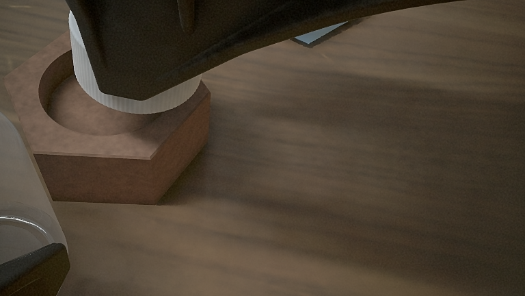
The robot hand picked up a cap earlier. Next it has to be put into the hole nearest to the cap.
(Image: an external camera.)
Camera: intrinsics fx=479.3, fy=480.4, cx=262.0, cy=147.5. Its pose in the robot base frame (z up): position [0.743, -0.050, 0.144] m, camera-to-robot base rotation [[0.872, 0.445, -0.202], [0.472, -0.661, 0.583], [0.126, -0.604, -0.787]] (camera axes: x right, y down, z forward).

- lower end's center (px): [139, 66]
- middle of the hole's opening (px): [108, 84]
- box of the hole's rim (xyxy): [38, 41, 175, 135]
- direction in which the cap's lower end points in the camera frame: [-0.22, 0.58, 0.78]
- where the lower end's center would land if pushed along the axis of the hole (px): [143, 97]
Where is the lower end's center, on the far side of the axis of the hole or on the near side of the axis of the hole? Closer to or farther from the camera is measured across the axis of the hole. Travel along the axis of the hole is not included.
near side
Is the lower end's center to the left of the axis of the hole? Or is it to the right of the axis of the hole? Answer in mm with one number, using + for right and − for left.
+10.1
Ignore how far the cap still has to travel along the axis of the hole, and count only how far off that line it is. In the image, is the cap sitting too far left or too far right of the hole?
Right
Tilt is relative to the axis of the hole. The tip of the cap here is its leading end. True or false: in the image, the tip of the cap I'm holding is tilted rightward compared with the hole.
False
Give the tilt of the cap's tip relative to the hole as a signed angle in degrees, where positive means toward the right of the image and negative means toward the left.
-5°
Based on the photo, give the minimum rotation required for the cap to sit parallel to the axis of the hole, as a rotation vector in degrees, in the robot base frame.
[2, -5, 0]
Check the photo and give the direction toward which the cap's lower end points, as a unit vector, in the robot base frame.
[-0.09, -0.03, -1.00]
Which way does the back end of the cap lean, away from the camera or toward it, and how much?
Toward the camera, 2 degrees.
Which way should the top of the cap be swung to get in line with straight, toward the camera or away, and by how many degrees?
Away from the camera, 2°
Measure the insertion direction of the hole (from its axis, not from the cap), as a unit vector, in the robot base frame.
[0.00, 0.00, -1.00]
